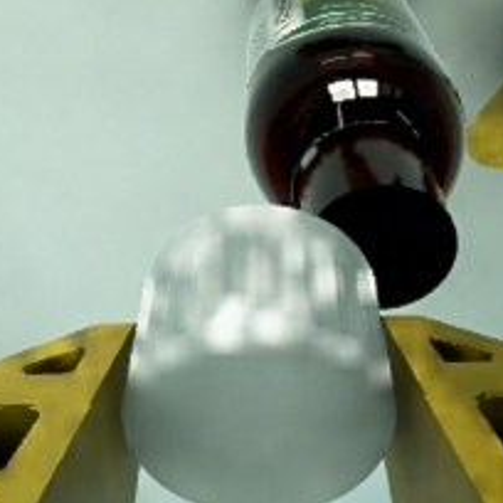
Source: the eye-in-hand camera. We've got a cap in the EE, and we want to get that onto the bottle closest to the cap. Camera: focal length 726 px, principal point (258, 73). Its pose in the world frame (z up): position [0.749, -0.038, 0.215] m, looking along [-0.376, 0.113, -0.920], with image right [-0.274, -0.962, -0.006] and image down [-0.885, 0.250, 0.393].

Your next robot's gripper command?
Move the cap 18.5 mm right and 13.8 mm to the far side. Then push it straight on.

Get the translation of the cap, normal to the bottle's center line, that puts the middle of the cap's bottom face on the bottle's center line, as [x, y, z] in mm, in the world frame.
[-16.2, -16.4, 0.0]

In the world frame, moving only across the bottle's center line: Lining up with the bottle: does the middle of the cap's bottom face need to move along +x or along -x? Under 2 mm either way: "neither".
-x

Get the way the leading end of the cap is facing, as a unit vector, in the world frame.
[0.03, -0.01, -1.00]

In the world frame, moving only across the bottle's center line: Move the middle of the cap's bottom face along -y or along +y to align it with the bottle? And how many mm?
-y, 16.4 mm
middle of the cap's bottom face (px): (259, 299)
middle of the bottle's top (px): (381, 249)
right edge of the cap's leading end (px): (375, 287)
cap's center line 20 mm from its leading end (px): (258, 433)
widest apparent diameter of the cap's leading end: 230 px
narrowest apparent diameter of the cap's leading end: 179 px
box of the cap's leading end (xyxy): [145, 203, 375, 383]
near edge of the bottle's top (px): (375, 183)
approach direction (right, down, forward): [0.01, -0.39, 0.92]
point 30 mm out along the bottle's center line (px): (415, 392)
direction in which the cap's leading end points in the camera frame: [0.01, -0.42, 0.91]
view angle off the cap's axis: 42°
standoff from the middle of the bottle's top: 25.4 mm
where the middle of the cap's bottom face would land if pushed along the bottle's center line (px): (260, 192)
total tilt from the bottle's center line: 2°
